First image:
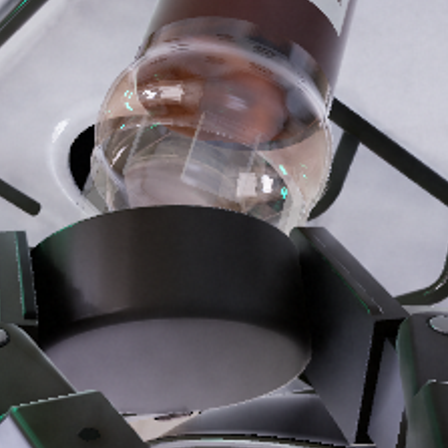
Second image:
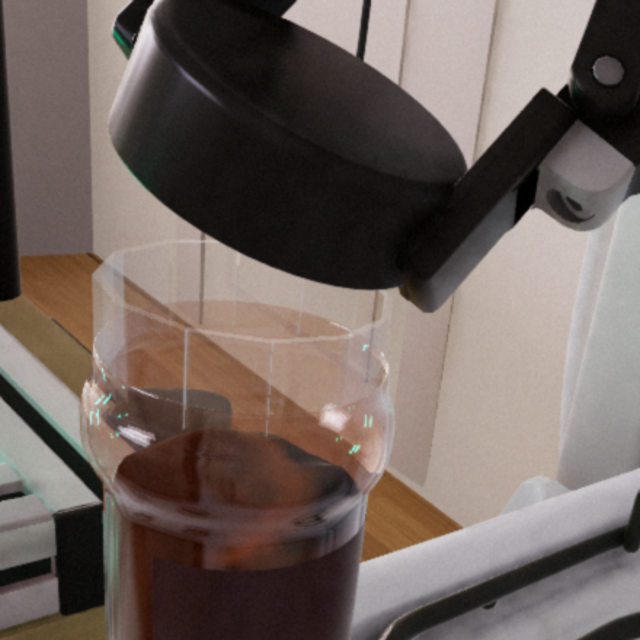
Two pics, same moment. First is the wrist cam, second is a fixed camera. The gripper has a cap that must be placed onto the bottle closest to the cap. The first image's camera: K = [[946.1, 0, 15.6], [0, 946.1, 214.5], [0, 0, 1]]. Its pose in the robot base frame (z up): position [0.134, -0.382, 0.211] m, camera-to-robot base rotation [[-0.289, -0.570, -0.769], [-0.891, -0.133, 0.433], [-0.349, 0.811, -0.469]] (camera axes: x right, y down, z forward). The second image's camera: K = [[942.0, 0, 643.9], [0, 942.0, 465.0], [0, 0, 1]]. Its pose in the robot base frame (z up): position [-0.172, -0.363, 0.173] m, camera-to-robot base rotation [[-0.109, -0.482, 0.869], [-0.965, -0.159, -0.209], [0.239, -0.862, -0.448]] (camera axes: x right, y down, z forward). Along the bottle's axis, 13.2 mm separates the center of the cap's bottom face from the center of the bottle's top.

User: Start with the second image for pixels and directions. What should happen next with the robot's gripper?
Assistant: Tilt the cap's rear end 17° left and 11° to the far side, pivoting on its leading end. Move the cap 2.9 mm left and 8.8 mm to the near side. Then push it straight on.
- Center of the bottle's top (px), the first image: [179, 240]
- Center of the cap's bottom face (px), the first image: [157, 273]
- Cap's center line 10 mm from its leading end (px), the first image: [161, 323]
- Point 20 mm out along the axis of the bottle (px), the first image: [150, 328]
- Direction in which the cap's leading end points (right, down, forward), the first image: [0.00, -0.87, 0.50]
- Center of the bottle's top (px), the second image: [253, 286]
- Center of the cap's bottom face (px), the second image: [278, 191]
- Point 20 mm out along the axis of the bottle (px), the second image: [260, 158]
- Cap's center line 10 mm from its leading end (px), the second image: [303, 138]
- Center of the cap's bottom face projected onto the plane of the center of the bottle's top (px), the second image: [273, 269]
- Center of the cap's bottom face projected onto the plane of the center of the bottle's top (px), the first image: [176, 214]

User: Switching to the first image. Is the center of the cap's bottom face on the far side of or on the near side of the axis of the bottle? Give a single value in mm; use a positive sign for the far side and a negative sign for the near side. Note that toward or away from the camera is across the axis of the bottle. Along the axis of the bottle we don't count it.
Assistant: -9.1

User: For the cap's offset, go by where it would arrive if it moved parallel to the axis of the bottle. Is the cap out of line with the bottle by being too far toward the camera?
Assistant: Yes

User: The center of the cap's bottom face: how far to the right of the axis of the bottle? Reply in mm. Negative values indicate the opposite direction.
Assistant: -2.0

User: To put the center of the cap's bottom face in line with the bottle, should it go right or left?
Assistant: Right

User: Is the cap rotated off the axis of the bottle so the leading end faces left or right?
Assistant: Left

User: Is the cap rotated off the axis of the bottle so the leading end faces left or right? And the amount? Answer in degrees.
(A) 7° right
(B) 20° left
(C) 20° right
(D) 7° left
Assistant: B
